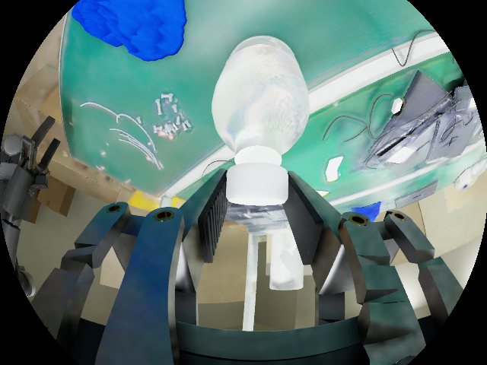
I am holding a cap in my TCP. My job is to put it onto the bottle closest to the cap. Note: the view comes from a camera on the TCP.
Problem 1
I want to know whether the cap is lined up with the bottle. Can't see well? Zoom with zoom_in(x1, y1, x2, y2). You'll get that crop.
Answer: zoom_in(200, 130, 300, 230)
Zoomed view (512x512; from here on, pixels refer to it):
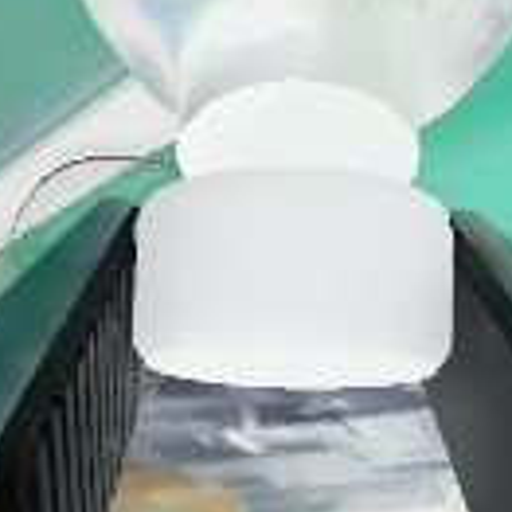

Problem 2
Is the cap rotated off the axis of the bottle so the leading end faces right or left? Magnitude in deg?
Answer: 0°

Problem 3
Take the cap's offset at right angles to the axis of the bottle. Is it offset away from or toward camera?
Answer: Toward

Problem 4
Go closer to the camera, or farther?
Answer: Farther.

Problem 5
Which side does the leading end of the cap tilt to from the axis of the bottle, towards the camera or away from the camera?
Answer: towards

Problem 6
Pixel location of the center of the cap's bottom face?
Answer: (294, 222)

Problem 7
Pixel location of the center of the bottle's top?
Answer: (297, 160)

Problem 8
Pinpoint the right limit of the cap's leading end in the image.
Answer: (448, 226)

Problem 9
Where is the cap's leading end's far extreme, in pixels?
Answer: (293, 263)

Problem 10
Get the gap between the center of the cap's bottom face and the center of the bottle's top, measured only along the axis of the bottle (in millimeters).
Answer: 10.8

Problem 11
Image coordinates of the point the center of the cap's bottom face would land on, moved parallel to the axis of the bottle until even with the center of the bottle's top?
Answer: (295, 147)

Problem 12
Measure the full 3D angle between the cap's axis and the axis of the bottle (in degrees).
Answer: 15
